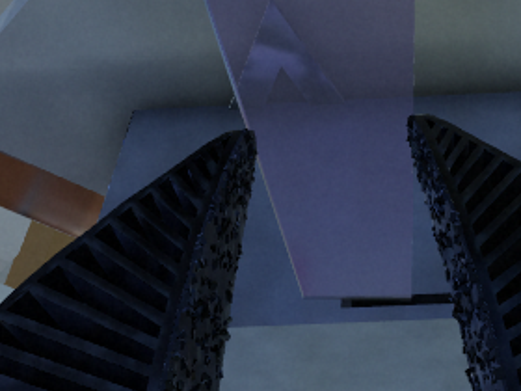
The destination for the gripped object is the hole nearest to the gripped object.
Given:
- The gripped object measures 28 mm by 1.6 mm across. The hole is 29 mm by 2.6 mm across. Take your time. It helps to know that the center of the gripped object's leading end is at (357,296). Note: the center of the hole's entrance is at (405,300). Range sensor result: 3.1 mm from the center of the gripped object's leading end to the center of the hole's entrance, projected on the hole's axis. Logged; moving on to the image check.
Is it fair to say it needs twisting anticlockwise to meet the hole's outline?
Yes
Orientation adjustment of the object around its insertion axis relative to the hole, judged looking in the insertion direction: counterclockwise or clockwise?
counterclockwise
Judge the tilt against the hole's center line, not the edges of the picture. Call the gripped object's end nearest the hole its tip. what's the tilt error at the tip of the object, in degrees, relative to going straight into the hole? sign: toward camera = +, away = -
-13.3°
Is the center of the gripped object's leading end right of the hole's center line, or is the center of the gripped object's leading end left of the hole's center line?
left
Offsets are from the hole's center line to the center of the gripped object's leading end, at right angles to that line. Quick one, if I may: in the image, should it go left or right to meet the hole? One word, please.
right
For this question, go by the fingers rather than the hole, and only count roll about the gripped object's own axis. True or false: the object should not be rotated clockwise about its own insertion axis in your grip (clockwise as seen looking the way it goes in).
True
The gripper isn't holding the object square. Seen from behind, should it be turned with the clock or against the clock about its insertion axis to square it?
It should be turned against the clock.
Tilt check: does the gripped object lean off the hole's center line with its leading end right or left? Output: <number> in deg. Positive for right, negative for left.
-0.6
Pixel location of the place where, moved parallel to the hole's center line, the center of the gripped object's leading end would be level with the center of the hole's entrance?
(358,303)
